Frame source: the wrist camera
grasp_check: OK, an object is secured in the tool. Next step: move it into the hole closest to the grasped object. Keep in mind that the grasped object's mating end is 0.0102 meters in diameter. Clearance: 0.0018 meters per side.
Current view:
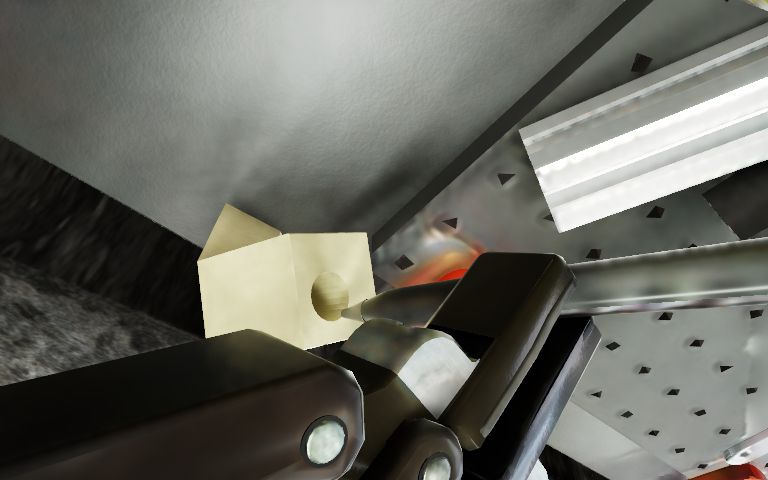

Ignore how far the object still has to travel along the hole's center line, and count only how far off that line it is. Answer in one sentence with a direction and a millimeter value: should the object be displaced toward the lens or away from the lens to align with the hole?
It should be displaced 2.0 mm toward the lens.

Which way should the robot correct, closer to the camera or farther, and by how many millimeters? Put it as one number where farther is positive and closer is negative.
-2.0 mm

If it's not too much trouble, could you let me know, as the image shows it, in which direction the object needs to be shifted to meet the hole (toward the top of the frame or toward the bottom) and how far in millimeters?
Toward the top of the frame, 5.3 mm

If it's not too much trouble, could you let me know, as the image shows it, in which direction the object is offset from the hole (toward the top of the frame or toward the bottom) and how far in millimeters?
Toward the bottom of the frame, 5.3 mm
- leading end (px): (343, 313)
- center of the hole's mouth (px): (330, 296)
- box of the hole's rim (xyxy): [310, 271, 348, 321]
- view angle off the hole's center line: 41.4°
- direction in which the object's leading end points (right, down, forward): [-0.73, 0.17, 0.66]
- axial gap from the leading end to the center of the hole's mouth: 2.2 mm
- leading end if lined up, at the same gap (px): (335, 295)
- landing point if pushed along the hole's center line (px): (338, 314)
